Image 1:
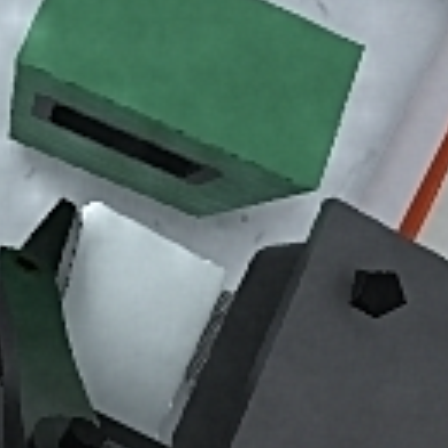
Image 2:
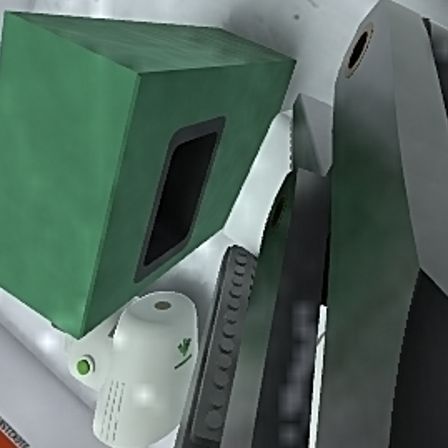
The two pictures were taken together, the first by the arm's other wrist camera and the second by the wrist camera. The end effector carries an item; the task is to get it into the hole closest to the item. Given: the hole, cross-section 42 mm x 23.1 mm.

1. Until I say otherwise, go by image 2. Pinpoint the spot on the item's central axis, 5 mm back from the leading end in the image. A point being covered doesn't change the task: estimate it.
(276, 176)
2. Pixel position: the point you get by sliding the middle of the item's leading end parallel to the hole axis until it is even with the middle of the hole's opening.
(208, 140)
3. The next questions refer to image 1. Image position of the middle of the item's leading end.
(154, 238)
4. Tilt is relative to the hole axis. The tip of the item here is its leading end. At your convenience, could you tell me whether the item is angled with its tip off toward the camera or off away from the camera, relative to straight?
Away
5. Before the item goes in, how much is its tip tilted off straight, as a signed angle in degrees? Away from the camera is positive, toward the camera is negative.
+2°
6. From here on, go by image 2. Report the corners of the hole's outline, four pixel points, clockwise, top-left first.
(174, 145), (219, 129), (187, 237), (141, 269)
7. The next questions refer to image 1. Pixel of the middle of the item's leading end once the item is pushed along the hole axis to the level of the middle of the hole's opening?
(179, 172)
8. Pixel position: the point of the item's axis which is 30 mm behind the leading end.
(104, 340)
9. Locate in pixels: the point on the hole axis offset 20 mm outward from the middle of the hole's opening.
(95, 211)
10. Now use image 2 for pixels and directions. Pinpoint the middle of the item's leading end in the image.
(263, 167)
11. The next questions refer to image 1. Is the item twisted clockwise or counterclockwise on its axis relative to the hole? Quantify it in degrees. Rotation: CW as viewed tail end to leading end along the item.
Clockwise, 1°
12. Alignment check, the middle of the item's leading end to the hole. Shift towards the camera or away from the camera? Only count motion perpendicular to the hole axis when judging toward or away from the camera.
Towards
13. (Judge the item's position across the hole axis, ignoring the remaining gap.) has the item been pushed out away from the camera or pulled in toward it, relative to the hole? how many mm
pushed out away from the camera, 9 mm
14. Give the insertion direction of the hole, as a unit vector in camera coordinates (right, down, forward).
[0.36, -0.90, 0.25]
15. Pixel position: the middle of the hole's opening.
(123, 143)
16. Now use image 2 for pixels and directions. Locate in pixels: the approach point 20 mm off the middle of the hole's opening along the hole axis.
(236, 227)
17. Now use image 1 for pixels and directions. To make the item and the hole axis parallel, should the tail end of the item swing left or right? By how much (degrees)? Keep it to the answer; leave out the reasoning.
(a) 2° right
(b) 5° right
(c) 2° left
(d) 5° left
b
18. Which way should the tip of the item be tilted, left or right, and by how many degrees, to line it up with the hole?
Left, 5 degrees
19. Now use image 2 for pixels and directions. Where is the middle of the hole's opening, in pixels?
(181, 197)
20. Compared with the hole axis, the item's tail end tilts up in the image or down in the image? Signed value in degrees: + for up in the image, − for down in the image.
-6
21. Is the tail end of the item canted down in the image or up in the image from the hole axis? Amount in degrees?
Down, 6°
